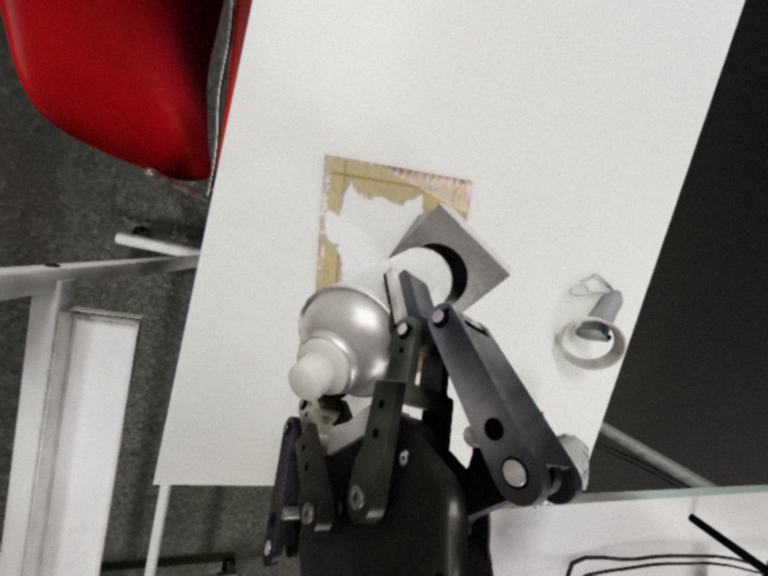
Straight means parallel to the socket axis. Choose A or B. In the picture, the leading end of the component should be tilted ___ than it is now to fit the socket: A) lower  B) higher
A
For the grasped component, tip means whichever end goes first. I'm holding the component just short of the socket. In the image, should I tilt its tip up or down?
Down
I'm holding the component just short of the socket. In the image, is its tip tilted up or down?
Up
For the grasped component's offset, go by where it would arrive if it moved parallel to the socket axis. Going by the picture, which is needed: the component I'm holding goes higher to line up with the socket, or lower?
higher
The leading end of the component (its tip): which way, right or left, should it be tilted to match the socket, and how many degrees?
Right, 2°
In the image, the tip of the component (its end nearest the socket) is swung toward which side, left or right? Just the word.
left
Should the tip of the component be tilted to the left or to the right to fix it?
The tip should be tilted to the right.
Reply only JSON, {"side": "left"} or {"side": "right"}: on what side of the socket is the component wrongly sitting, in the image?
{"side": "left"}
